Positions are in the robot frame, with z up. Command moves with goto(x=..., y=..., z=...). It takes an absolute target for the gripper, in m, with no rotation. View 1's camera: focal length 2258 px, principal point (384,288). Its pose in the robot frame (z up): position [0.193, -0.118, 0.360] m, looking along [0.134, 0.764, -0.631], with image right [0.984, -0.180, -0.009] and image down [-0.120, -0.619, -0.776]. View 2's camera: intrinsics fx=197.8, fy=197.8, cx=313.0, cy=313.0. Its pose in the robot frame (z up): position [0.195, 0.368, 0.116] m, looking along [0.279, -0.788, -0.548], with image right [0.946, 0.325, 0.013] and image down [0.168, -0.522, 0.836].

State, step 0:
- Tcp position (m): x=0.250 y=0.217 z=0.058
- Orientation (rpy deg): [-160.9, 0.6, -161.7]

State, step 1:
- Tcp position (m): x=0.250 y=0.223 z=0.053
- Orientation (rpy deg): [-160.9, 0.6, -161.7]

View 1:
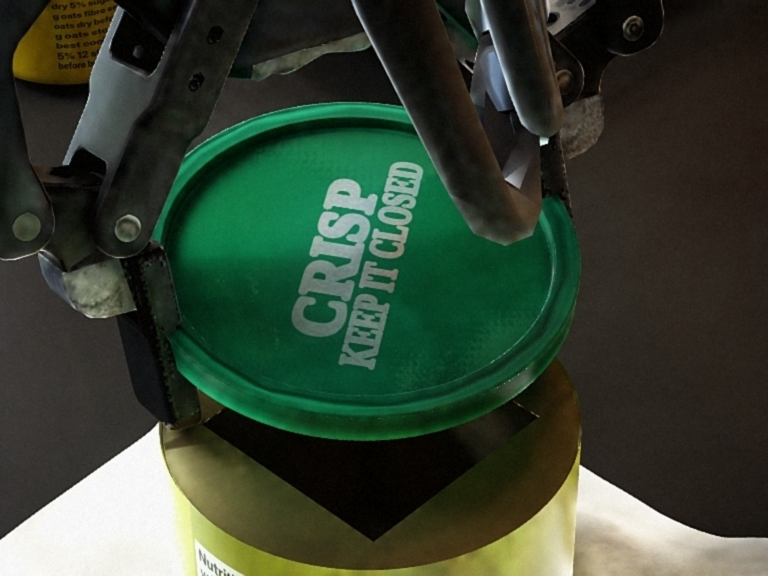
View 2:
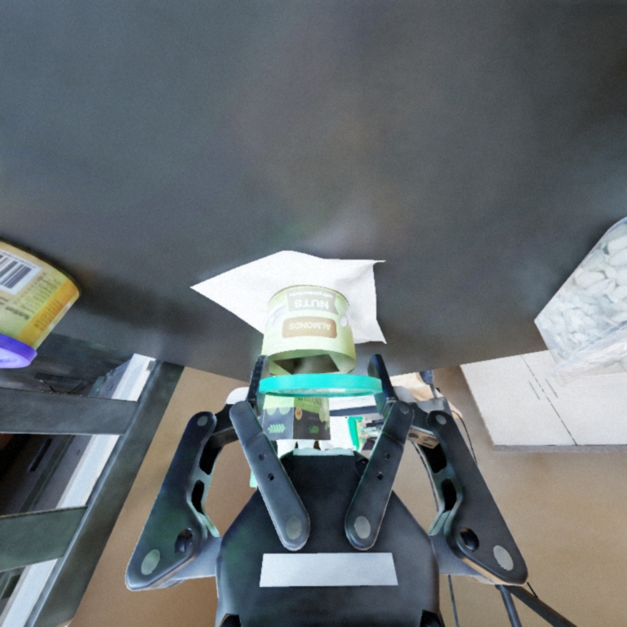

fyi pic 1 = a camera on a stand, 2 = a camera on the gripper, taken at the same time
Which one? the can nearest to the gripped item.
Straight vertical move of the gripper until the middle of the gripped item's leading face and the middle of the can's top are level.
goto(x=0.250, y=0.223, z=0.034)

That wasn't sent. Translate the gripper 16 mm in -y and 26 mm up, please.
goto(x=0.250, y=0.207, z=0.079)

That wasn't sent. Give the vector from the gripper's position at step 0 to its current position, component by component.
x=0.000 y=0.006 z=-0.005
